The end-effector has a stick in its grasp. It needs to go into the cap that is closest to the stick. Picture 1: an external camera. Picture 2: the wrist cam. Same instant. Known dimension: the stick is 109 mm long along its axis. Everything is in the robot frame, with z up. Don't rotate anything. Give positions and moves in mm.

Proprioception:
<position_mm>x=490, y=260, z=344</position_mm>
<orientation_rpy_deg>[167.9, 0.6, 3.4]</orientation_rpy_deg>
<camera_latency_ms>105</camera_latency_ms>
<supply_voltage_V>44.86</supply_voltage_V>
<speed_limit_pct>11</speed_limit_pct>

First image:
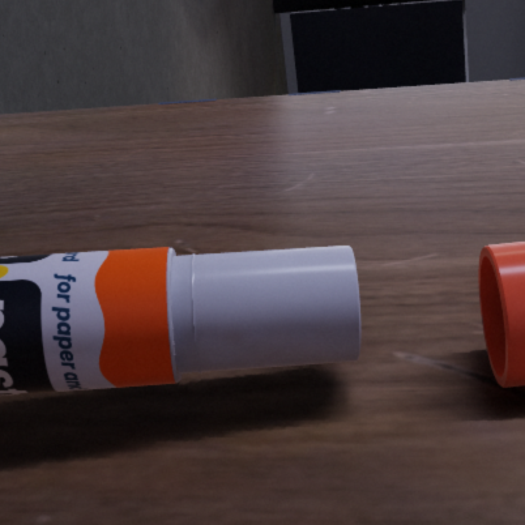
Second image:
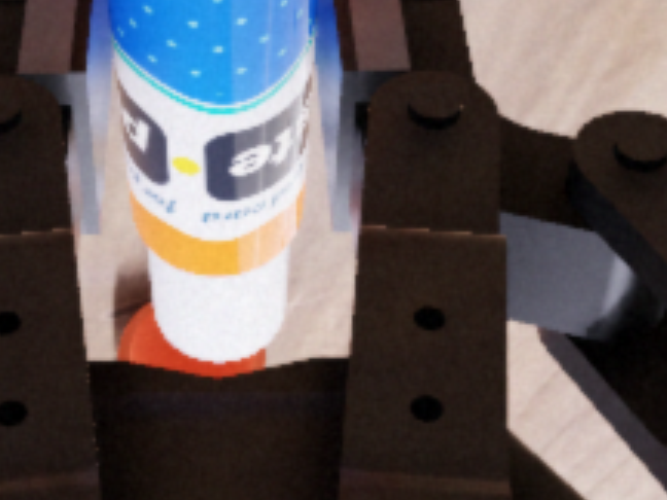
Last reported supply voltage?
44.86 V
